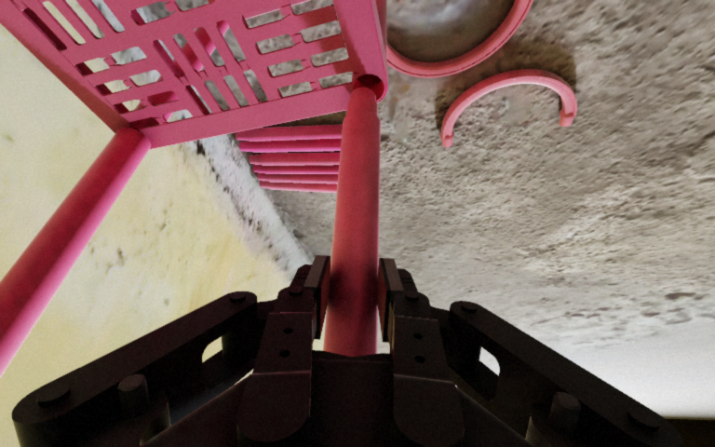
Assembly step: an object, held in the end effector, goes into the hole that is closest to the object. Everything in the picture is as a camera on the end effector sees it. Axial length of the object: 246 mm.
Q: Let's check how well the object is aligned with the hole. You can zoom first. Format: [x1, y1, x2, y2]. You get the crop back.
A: [300, 60, 420, 180]
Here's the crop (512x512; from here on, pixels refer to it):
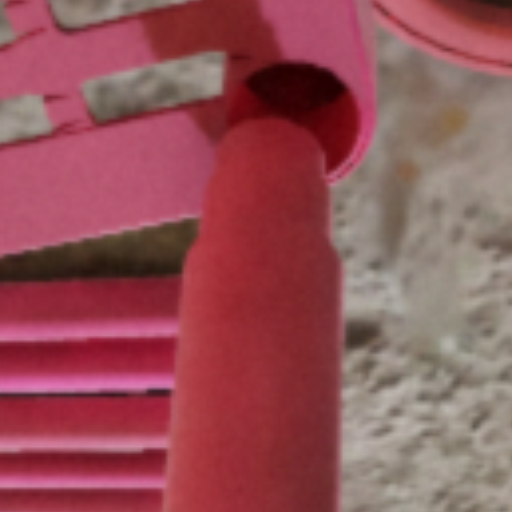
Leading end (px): (269, 163)
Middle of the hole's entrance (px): (293, 124)
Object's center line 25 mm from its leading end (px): (263, 278)
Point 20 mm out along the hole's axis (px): (289, 197)
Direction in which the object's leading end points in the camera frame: [0.04, -0.88, 0.47]
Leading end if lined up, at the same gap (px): (293, 137)
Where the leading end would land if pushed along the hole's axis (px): (270, 150)
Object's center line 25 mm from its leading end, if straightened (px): (262, 258)
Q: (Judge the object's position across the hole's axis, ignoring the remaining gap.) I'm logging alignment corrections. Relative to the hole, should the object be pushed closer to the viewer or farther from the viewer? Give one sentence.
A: It should be pushed closer to the viewer.
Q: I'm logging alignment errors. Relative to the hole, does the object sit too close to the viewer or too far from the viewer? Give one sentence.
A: It sits too far from the viewer.
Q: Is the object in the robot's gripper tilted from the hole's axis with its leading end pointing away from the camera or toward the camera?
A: Toward
